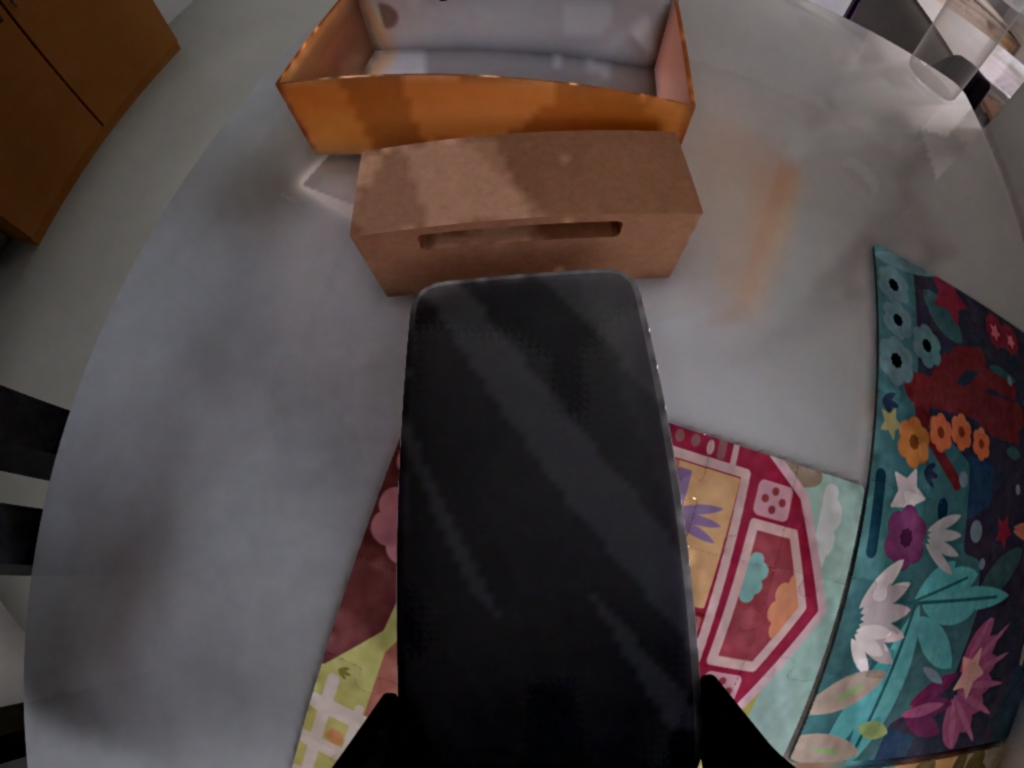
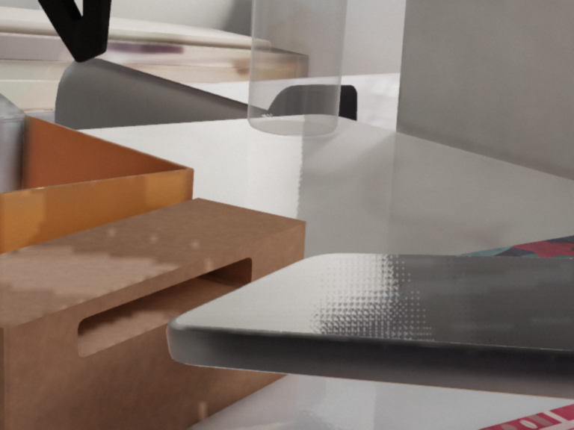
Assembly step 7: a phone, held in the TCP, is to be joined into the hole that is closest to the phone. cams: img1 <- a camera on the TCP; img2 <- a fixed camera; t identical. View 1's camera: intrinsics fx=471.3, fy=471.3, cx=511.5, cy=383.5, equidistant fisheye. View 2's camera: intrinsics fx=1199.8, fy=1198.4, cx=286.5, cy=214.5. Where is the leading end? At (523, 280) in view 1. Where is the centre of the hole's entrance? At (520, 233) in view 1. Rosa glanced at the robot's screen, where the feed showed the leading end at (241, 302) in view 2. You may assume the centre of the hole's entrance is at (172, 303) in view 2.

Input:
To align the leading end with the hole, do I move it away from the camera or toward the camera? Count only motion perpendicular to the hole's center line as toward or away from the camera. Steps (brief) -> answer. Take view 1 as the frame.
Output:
View 1: leading end at (523, 280), hole at (520, 233)
View 2: leading end at (241, 302), hole at (172, 303)
Let g be the gap along the axis, d the offset away from view 1's camera, and s the offset to the right in view 1
s ≈ -0.3 mm
In view 1 it looks 17.8 mm out along the axis: 0.82 g + 0.57 d = 17.8
In view 2 it looks -5.7 mm across the axis (down is positive): 0.91 d - 0.42 s = -5.7
Solving: g = 26.2 mm, d = -6.4 mm
So: away

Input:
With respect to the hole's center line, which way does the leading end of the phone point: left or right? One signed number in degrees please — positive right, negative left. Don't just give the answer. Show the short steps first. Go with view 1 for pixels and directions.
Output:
Leading end at (523, 280)
50 mm back along its center line: (532, 401)
If it were straight, that would be at (533, 410)
The difference has a component of 1.1 px left
At about 3.02 px/mm, that's 1.1 / 3.02 = 0.4 mm
Its back end leans asin(0.4 / 50) = 0° that way
So: 0

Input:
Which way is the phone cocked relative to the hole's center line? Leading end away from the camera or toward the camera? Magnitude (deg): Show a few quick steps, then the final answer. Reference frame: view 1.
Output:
If it were straight, the phone would be seen about 61° from end-on
It's seen about 50° from end-on
Its back end leans 61 - 50 = 11° toward the camera, so its leading end points away from the camera
So: away, 11°

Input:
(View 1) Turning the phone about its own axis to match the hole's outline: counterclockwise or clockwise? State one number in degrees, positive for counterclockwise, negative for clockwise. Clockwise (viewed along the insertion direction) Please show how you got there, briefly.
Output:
Across its leading end, its midline runs from (430, 289) to (617, 274)
Matched to the hole, that would run from (430, 287) to (616, 276)
So it's rolled about 2° counterclockwise
So: -2

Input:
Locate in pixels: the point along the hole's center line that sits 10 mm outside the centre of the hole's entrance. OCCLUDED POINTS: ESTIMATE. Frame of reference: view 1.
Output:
(522, 253)

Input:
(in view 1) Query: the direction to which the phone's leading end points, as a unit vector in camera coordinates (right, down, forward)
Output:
[-0.04, -0.89, 0.46]

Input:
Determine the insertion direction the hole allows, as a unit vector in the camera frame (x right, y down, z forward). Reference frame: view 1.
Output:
[-0.06, -0.96, 0.28]

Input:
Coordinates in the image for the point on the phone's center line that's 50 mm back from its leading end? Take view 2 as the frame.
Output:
(388, 309)

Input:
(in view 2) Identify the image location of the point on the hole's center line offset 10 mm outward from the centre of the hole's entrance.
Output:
(198, 310)

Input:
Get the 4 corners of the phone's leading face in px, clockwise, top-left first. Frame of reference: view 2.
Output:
(161, 320), (304, 256), (308, 287), (167, 356)

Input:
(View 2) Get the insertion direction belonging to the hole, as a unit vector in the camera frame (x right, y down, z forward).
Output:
[-0.83, -0.18, 0.52]

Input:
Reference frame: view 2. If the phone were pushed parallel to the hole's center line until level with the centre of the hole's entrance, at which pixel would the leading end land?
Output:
(172, 283)

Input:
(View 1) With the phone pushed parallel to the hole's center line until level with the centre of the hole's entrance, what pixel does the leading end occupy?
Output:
(518, 224)

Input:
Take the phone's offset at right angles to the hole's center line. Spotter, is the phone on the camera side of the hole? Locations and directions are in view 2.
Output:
Yes

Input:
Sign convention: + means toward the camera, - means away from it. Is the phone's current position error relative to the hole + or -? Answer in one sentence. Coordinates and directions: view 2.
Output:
The error is +.

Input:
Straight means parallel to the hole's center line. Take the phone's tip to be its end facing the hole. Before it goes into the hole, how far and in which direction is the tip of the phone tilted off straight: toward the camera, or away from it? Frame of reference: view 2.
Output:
5° away from the camera

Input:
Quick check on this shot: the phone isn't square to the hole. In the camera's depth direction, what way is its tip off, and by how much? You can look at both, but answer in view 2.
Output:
Away from the camera, 5°
